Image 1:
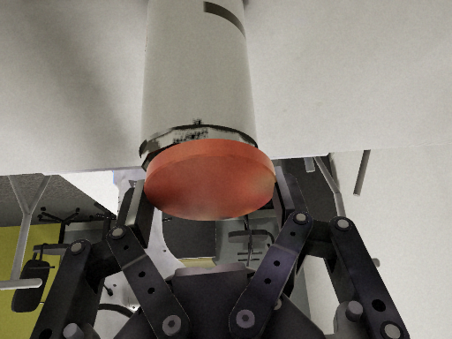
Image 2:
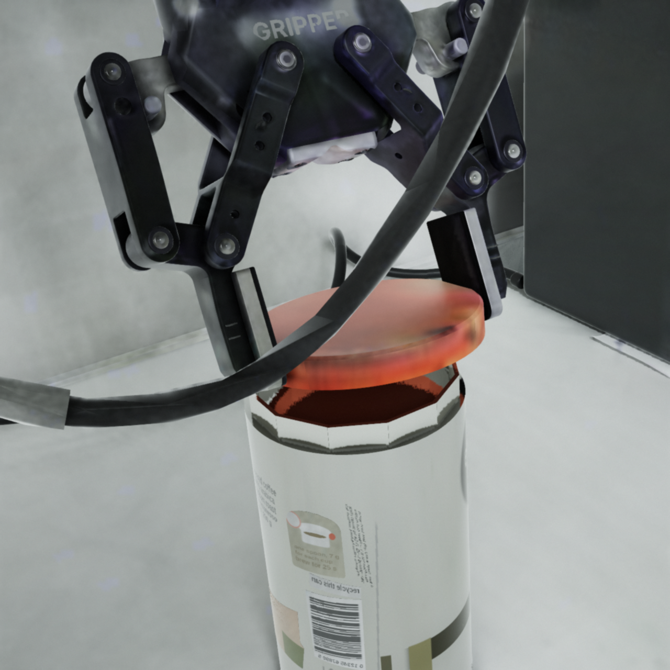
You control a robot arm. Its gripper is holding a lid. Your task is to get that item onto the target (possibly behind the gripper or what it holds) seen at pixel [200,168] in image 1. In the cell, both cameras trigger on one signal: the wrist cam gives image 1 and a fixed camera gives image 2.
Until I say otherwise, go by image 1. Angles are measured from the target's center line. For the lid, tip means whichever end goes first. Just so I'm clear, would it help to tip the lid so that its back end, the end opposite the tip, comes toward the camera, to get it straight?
No
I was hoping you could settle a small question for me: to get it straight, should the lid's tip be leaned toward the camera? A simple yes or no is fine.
Yes
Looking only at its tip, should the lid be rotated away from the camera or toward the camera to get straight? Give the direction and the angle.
Toward the camera, 10°
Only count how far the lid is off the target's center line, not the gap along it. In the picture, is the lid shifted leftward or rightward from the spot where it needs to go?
It's shifted rightward.
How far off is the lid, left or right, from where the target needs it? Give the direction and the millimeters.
6.4 mm right
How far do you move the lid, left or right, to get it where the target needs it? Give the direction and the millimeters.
6.4 mm left
